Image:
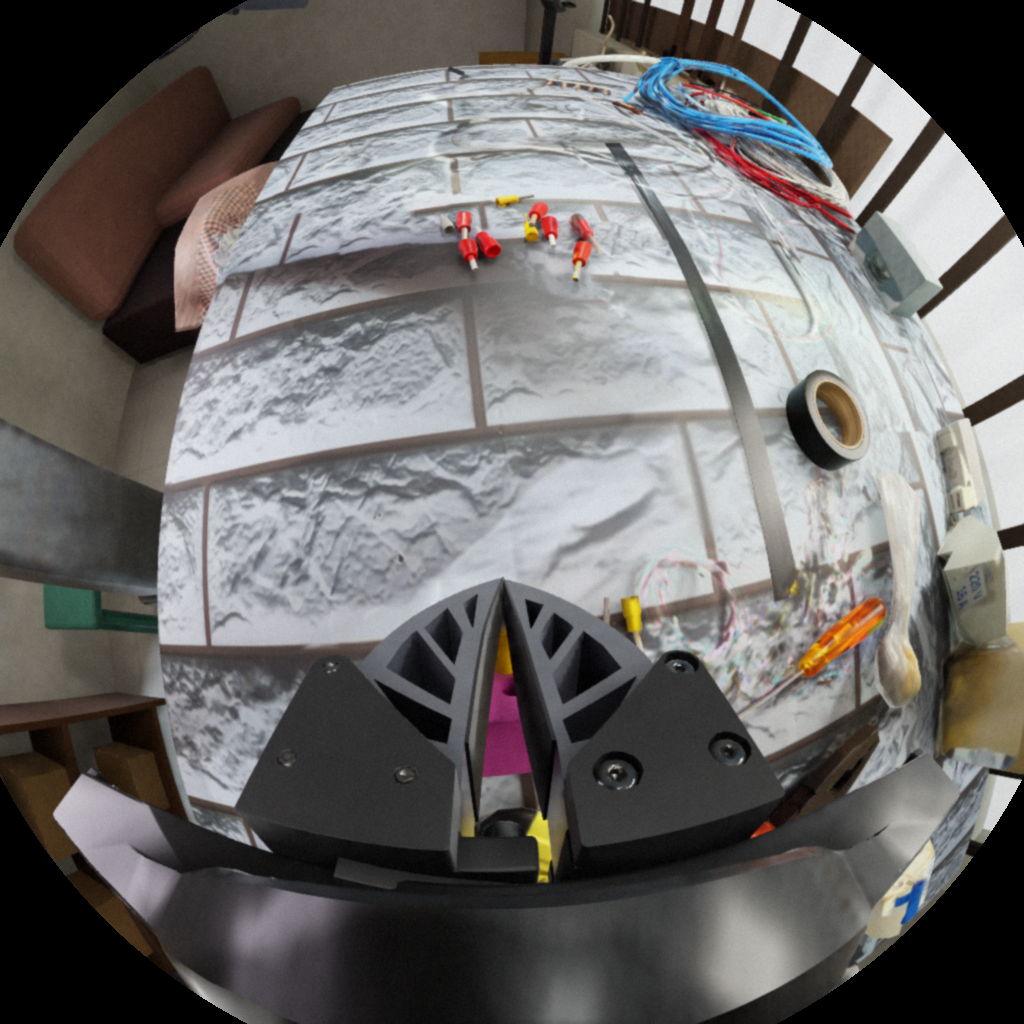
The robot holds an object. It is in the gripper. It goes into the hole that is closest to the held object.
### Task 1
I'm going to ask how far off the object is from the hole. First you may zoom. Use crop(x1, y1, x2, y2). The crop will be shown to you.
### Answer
crop(430, 600, 560, 730)
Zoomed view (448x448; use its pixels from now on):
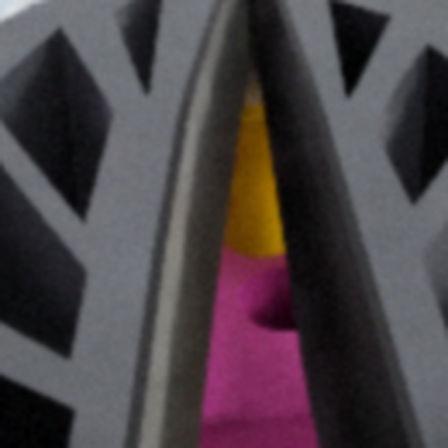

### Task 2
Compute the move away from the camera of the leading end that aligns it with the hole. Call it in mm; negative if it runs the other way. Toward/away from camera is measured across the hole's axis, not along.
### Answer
-8.8

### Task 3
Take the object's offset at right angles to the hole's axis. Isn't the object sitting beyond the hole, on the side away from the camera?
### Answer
Yes

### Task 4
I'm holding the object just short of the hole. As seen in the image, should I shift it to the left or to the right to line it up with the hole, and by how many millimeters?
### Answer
To the right, 2.1 mm

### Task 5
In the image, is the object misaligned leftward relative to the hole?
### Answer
Yes

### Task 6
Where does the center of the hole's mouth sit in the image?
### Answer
(286, 298)

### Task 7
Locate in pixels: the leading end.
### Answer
(261, 232)

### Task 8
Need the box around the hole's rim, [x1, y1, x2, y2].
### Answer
[237, 266, 336, 331]

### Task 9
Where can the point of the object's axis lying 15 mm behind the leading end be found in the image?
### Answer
(253, 105)

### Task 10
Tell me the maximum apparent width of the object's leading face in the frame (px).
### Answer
84

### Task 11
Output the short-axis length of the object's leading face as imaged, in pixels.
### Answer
51

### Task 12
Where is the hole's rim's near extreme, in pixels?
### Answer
(288, 331)

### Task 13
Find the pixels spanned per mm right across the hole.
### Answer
11.1

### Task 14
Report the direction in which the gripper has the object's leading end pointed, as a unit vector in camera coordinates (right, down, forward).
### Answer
[0.04, 0.96, 0.29]

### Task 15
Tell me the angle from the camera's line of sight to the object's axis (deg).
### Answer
51

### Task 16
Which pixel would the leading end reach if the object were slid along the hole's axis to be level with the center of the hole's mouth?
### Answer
(261, 238)

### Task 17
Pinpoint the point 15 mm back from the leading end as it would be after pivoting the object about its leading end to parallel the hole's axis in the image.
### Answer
(255, 105)
